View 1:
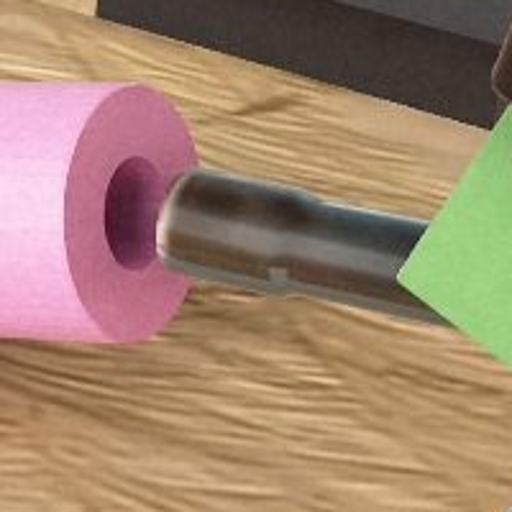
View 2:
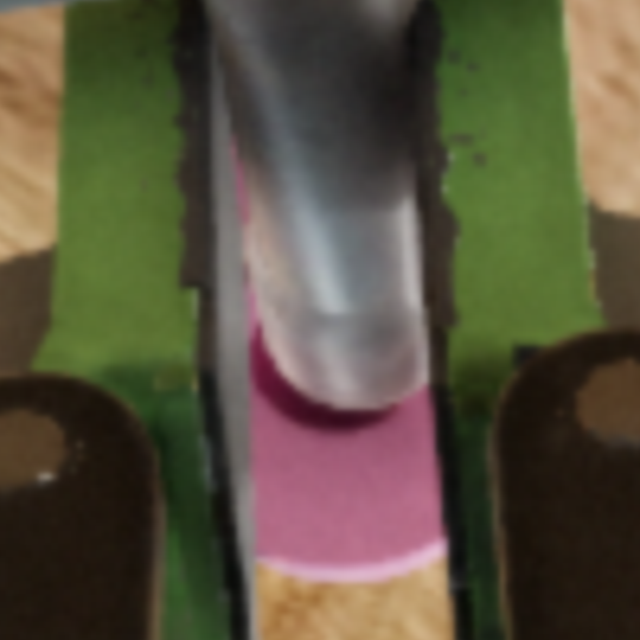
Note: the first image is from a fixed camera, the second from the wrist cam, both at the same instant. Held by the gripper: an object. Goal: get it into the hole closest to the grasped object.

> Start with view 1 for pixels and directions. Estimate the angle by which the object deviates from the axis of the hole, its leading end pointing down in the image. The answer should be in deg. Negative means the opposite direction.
-9

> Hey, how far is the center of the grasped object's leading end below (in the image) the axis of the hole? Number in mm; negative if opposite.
0.6

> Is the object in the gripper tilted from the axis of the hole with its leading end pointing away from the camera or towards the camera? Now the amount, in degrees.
5° towards

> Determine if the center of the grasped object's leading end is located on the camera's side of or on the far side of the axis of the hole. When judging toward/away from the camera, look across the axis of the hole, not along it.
camera's side
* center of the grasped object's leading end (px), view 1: (181, 219)
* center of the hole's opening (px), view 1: (135, 213)
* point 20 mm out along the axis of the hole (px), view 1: (263, 217)
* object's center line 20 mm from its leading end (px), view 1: (316, 248)
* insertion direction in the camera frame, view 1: [-0.85, -0.03, 0.52]
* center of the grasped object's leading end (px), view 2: (358, 314)
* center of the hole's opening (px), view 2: (336, 327)
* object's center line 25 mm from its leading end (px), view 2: (343, 198)
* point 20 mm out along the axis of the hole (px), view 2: (332, 293)
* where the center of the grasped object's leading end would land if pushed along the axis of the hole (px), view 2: (359, 327)
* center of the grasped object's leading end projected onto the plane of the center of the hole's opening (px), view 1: (128, 217)

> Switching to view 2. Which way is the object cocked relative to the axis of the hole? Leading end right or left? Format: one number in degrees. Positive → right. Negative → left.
2
